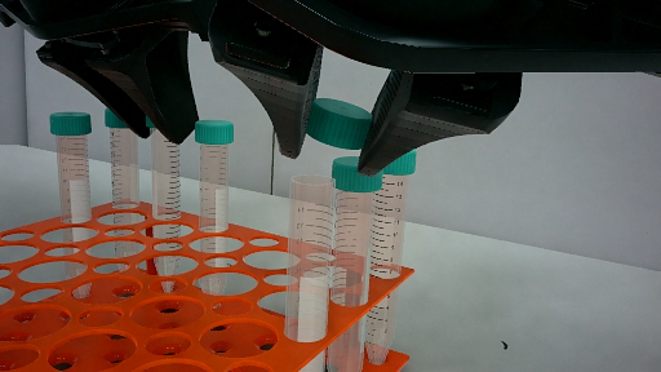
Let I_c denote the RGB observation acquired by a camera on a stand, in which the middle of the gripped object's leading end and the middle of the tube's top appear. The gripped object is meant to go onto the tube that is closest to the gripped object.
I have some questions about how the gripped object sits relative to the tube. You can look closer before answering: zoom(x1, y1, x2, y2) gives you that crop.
zoom(210, 50, 390, 230)
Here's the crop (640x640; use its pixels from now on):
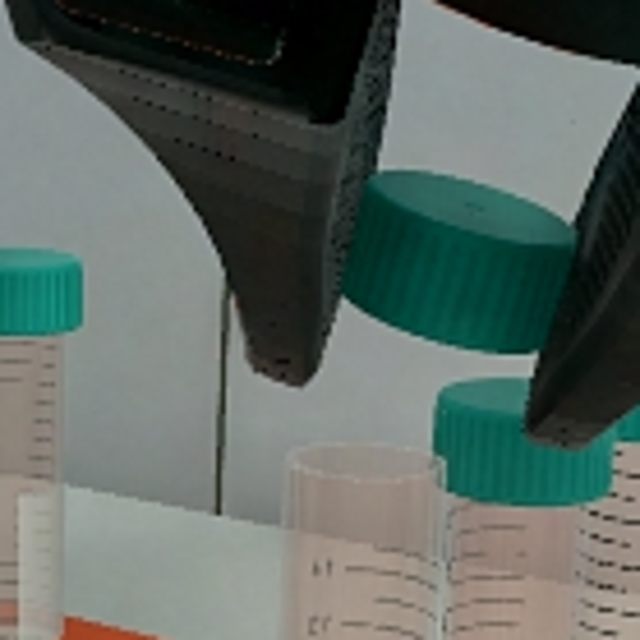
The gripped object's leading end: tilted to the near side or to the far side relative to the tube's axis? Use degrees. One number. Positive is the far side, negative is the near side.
7
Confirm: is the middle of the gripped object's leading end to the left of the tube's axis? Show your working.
Leading end at (444, 310), tube at (366, 459)
Gap along the axis ≈ 17.8 mm
Pushed straight on, it lands at (435, 492)
Its miss has a component of 70.5 px right
Scale that way ≈ 10.01 px/mm
Offset = 70.5 / 10.01 = 7.0 mm
Answer: No
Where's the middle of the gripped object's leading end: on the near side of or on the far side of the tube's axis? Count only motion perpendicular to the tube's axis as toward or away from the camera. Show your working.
Leading end at (444, 310), tube at (366, 459)
Gap along the axis ≈ 17.8 mm
Pushed straight on, it lands at (435, 492)
Its miss has a component of 29.5 px to the near side
Scale that way ≈ 2.48 px/mm
Offset = 29.5 / 2.48 = 11.9 mm
Answer: Near side
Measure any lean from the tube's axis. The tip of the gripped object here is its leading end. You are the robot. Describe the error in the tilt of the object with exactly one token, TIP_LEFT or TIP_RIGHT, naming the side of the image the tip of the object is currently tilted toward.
TIP_LEFT
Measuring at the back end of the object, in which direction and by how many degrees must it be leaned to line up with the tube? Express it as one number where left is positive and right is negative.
+12°
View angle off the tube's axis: 76 deg
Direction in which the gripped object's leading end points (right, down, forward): [-0.26, 0.90, 0.36]
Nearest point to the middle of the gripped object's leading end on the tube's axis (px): (373, 287)
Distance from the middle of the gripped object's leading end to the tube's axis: 13.8 mm
